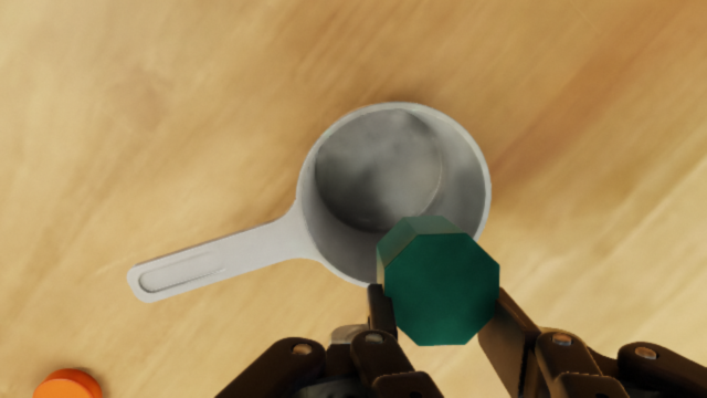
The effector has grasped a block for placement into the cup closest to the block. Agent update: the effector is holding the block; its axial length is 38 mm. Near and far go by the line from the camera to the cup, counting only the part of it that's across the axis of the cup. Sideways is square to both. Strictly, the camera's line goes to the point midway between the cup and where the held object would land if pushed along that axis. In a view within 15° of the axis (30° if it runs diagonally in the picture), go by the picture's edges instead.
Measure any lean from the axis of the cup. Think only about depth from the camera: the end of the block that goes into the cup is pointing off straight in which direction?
Away from the camera
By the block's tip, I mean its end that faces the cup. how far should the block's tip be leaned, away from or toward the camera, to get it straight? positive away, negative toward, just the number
-10°
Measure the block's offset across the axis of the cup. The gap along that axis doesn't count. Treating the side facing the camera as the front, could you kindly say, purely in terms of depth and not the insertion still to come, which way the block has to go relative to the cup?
Toward the front
